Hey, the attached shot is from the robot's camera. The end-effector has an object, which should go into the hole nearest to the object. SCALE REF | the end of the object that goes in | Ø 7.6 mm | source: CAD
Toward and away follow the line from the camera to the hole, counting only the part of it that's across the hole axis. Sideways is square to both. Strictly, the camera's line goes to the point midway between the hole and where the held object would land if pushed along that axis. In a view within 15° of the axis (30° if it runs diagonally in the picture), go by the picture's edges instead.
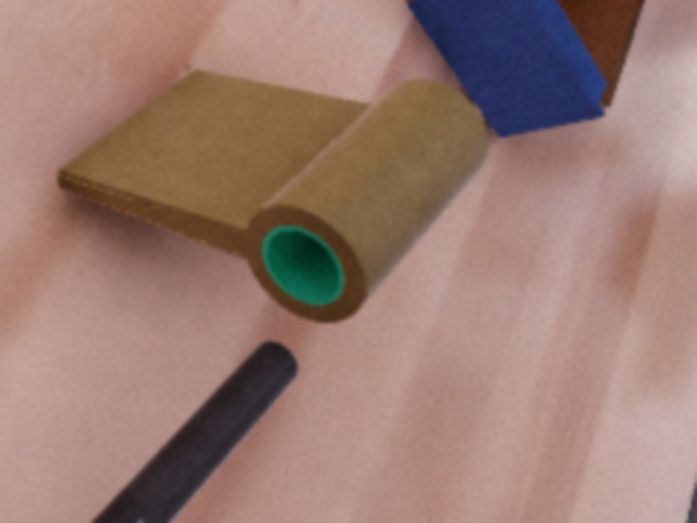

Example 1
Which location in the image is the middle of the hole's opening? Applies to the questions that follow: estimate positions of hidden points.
x=302, y=266

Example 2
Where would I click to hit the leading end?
x=284, y=353

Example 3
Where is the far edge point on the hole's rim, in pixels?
x=284, y=286

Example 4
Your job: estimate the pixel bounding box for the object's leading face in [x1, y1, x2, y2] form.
[265, 334, 304, 371]

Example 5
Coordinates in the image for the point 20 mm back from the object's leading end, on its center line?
x=200, y=445

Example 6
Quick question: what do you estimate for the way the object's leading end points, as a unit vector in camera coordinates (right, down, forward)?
[0.63, -0.59, 0.50]

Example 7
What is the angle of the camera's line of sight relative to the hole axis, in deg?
48

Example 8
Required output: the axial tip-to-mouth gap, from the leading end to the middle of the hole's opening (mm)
8

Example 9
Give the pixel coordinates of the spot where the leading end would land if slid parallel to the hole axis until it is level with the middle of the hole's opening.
x=313, y=320

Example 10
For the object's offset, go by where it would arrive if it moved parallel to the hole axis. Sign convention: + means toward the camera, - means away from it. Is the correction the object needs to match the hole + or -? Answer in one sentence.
The correction is +.

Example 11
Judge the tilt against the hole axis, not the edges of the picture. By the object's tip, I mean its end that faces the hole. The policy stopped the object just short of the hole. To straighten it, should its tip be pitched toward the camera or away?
Its tip should be pitched away from the camera.

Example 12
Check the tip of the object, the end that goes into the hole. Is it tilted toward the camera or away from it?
Toward the camera
